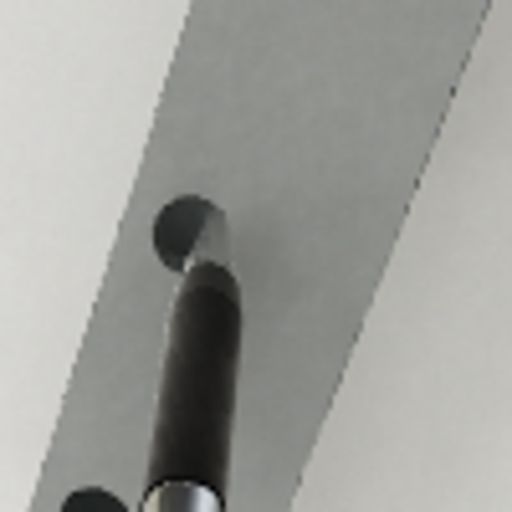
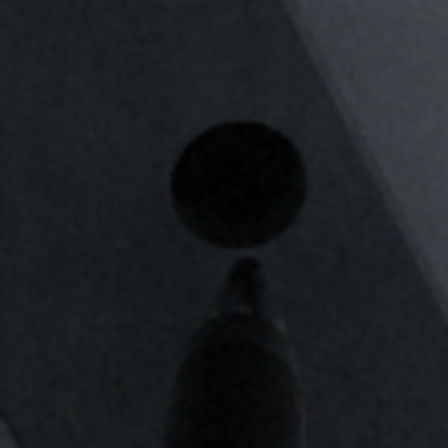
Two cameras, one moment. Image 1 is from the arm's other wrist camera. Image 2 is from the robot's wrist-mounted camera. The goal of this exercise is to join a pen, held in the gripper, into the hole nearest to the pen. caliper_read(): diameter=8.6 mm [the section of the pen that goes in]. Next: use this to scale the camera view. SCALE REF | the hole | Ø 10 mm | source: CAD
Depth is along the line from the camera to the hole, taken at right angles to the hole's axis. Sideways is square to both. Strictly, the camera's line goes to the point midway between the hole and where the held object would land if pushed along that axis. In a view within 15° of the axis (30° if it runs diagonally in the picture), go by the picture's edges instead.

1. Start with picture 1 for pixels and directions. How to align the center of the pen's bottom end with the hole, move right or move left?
Left
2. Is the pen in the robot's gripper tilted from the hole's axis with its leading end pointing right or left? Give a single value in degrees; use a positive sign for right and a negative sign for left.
-5.0
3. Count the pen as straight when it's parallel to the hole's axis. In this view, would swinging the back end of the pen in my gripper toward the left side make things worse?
No
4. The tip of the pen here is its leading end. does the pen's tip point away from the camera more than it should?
no
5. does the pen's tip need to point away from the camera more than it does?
yes
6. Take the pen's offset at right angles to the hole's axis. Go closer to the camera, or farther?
Farther.
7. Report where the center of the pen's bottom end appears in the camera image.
(217, 216)
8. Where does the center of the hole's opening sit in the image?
(192, 237)
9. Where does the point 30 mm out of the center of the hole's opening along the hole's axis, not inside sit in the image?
(167, 308)
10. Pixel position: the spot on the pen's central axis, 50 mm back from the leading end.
(193, 422)
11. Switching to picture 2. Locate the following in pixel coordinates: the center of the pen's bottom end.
(247, 270)
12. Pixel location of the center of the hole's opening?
(239, 185)
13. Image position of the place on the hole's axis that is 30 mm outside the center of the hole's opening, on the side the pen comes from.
(295, 360)
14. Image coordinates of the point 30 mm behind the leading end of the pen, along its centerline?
(234, 419)
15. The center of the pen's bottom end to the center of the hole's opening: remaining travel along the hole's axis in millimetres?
3.9 mm
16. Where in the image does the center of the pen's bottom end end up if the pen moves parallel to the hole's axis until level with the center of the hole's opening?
(241, 249)
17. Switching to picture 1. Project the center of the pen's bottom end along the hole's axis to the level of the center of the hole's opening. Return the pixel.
(220, 207)
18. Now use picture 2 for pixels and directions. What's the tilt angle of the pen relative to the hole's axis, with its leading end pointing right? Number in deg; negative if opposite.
6.5
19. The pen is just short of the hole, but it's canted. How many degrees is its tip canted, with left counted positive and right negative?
-6.5°
